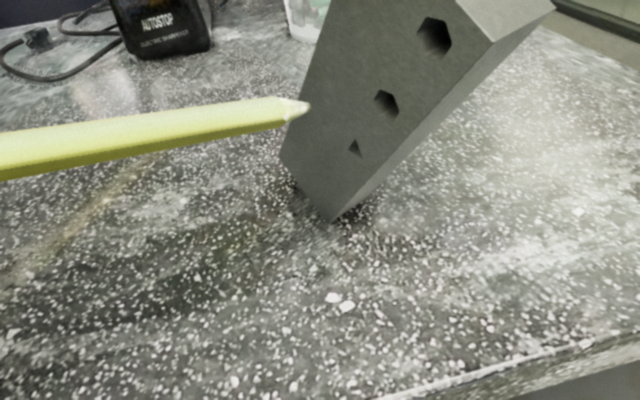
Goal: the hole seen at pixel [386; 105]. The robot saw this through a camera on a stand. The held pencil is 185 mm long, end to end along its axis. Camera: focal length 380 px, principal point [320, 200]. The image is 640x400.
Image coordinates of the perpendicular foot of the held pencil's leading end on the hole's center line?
[330, 137]

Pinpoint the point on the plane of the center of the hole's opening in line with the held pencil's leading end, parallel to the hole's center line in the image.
[366, 78]

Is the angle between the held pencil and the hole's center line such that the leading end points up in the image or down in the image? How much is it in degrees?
13° down

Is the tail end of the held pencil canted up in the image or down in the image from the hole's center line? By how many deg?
13° up

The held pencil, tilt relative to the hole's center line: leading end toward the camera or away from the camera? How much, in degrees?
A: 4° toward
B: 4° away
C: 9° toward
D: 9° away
D

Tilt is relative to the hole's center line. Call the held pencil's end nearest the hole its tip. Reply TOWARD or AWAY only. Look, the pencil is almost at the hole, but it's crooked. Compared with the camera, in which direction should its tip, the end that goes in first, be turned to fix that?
TOWARD

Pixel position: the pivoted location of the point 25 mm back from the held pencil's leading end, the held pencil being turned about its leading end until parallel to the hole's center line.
[231, 145]

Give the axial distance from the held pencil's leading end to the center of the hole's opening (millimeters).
22.3

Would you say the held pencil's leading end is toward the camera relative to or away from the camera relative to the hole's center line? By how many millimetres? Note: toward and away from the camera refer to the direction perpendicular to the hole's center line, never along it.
2.9 mm away

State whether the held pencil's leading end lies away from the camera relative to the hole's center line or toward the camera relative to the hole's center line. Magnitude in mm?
2.9 mm away
